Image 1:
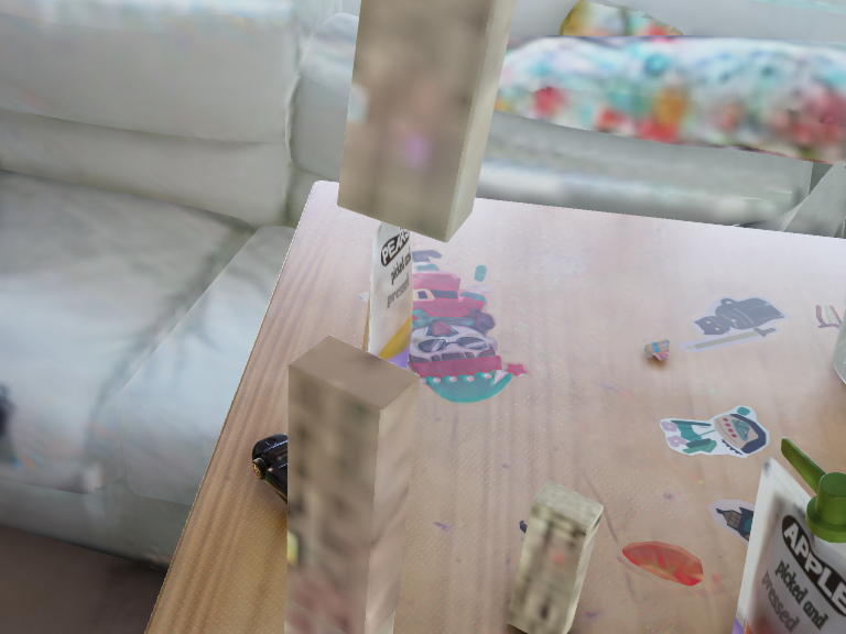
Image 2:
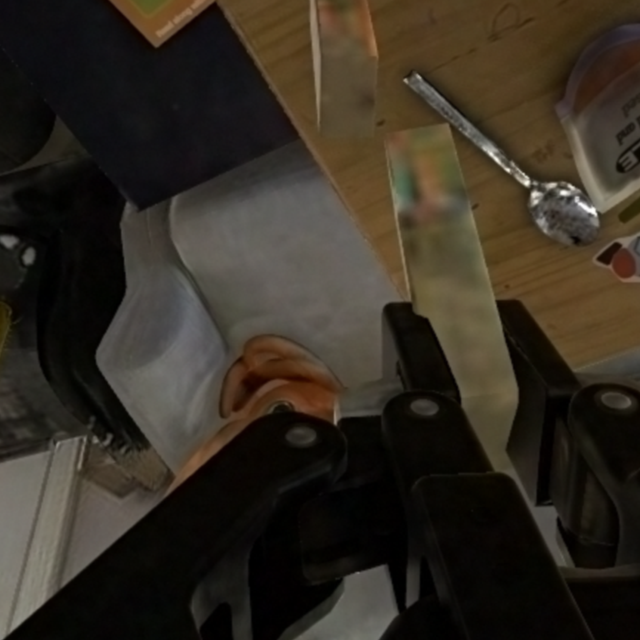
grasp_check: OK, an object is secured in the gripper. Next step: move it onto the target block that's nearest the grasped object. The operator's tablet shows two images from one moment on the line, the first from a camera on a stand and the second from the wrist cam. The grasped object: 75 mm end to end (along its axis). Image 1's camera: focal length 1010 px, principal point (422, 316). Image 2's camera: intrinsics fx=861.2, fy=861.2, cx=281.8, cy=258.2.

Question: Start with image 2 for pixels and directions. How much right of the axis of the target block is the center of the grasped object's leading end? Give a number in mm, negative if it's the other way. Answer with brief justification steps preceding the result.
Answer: Leading end at (420, 168), target block at (348, 98)
Gap along the axis ≈ 32.6 mm
Pushed straight on, it lands at (404, 98)
Its miss has a component of 56.0 px right
Scale that way ≈ 3.78 px/mm
Offset = 56.0 / 3.78 = 14.8 mm
Answer: 14.8
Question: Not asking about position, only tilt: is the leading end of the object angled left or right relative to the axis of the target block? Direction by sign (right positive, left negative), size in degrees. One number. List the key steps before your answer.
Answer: Leading end at (420, 168)
50 mm back along its center line: (454, 327)
If it were straight, that would be at (452, 316)
The difference has a component of 0.9 px right
At about 5.19 px/mm, that's 0.9 / 5.19 = 0.2 mm
Its rear end leans asin(0.2 / 50) = 0° that way
Answer: 0
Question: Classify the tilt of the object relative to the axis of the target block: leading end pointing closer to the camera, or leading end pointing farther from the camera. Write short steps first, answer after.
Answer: Leading end at (420, 168)
50 mm back along its center line: (454, 327)
If it were straight, that would be at (452, 316)
The difference has a component of 11.9 px farther from the camera
At about 3.57 px/mm, that's 11.9 / 3.57 = 3.3 mm
Its rear end leans asin(3.3 / 50) = 4° that way, so its leading end points closer to the camera
Answer: Closer
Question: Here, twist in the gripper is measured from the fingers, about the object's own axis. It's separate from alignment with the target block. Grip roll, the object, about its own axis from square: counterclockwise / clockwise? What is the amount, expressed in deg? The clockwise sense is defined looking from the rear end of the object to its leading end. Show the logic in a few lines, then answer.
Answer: Across its leading end, its midline runs from (388, 174) to (451, 163)
Square in the fingers, that would run from (388, 169) to (451, 168)
So it's rolled about 11° counterclockwise
Answer: Counterclockwise, 11 deg
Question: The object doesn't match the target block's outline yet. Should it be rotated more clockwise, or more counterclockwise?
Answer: It should be rotated more clockwise.
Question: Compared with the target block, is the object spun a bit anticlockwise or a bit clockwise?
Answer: anticlockwise
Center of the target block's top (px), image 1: (354, 369)
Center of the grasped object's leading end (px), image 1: (404, 210)
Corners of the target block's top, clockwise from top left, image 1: (286, 364), (328, 332), (422, 374), (383, 410)
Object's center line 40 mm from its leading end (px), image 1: (434, 23)
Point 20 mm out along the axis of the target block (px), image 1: (358, 291)
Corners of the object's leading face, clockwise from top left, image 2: (383, 132), (448, 121), (454, 202), (394, 212)
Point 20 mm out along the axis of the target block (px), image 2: (353, 140)
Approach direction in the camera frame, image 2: [0.00, -0.65, 0.76]
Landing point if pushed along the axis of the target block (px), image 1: (394, 337)
